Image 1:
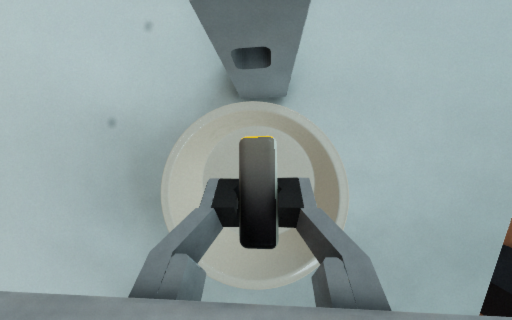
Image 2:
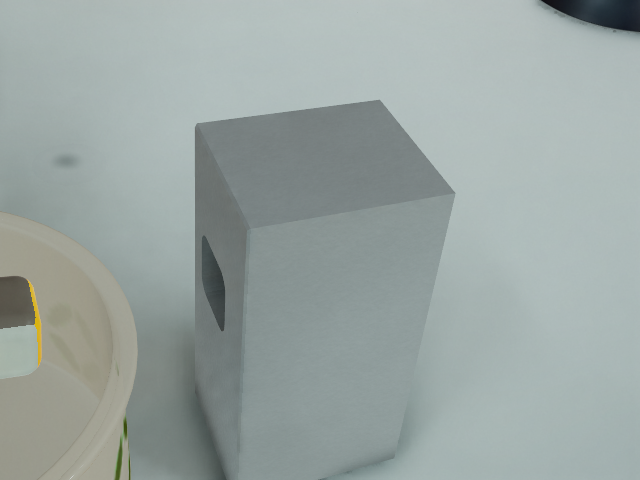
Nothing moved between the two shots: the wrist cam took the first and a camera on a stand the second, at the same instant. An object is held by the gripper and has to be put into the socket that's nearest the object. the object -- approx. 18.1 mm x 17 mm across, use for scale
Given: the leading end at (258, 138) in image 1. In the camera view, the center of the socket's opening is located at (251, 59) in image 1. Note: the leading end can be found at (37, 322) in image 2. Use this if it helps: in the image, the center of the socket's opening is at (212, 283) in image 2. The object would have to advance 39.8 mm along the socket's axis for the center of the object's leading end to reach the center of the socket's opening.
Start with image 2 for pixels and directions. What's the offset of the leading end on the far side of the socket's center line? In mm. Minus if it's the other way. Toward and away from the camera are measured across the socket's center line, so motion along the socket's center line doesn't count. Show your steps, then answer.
Image 2: leading end at (37, 322), socket at (212, 283)
Image 1: leading end at (258, 138), socket at (251, 59)
Let g be the gap along the axis, d the offset away from image 2's camera, and s the offset downward in image 2
s ≈ 1.3 mm
In image 2 it looks 38.4 mm out along the axis: 0.98 g + 0.21 d = 38.4
In image 1 it looks 2.5 mm across the axis (right is positive): -0.64 d + 0.77 s = 2.5
Solving: g = 39.7 mm, d = -2.3 mm
Answer: -2.3

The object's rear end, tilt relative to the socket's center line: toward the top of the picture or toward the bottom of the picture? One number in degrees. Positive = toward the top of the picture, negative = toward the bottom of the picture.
4

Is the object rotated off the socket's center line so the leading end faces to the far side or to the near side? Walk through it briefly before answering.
If it were straight, the object would be seen about 89° from end-on
It's seen about 85° from end-on
Its rear end leans 89 - 85 = 4° to the near side, so its leading end points to the far side
Answer: Far side
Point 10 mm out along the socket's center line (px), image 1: (252, 79)
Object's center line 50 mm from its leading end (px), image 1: (259, 239)
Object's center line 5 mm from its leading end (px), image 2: (13, 325)
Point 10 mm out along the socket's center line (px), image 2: (170, 291)
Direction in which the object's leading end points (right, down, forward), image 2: [0.91, -0.09, 0.40]
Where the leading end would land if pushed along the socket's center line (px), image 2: (216, 288)
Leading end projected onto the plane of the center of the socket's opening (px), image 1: (256, 58)
